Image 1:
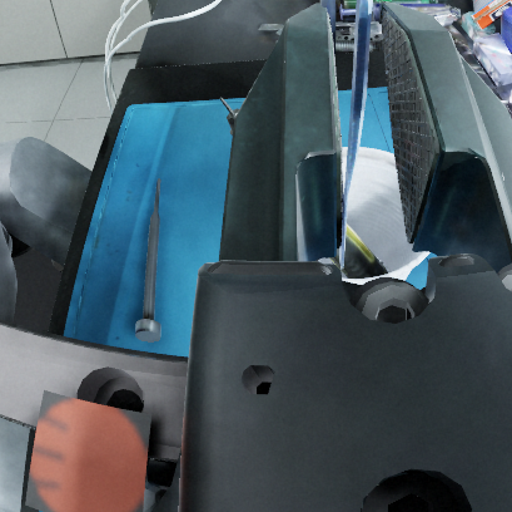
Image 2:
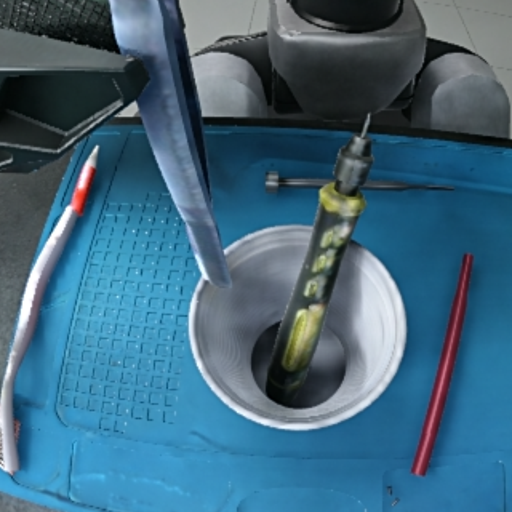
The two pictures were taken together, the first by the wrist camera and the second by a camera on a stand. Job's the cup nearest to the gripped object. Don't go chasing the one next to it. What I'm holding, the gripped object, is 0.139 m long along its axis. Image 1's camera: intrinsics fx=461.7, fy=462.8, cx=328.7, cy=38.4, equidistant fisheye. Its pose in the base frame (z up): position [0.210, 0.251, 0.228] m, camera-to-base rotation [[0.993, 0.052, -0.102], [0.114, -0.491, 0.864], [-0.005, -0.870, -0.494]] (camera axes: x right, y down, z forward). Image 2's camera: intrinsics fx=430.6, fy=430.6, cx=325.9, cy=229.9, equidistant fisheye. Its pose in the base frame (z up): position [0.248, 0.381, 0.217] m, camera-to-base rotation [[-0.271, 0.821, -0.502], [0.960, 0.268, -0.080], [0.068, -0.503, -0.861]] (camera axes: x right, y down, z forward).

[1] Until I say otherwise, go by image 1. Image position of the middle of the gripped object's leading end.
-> [342, 260]
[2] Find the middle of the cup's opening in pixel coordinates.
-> [354, 206]
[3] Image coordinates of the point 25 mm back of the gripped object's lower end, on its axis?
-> [343, 216]
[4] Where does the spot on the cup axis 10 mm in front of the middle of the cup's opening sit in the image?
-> [355, 189]
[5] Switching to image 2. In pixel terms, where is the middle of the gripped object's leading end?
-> [220, 285]
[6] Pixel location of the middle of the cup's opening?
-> [297, 318]
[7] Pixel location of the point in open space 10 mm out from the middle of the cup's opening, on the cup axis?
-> [298, 307]
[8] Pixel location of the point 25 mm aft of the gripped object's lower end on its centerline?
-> [208, 250]
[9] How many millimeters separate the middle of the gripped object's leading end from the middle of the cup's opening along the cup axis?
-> 1.6 mm
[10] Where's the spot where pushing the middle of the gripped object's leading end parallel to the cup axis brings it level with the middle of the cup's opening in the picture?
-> [221, 287]
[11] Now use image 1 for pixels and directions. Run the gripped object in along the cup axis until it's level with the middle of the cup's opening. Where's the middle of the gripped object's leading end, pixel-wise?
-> [342, 263]
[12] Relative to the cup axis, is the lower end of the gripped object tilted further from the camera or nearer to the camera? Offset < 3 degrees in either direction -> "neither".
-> neither
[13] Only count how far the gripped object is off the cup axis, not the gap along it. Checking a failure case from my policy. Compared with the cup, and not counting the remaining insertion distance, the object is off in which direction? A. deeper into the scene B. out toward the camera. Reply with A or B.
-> B
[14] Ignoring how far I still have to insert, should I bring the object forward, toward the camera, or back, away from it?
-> I should bring it back.
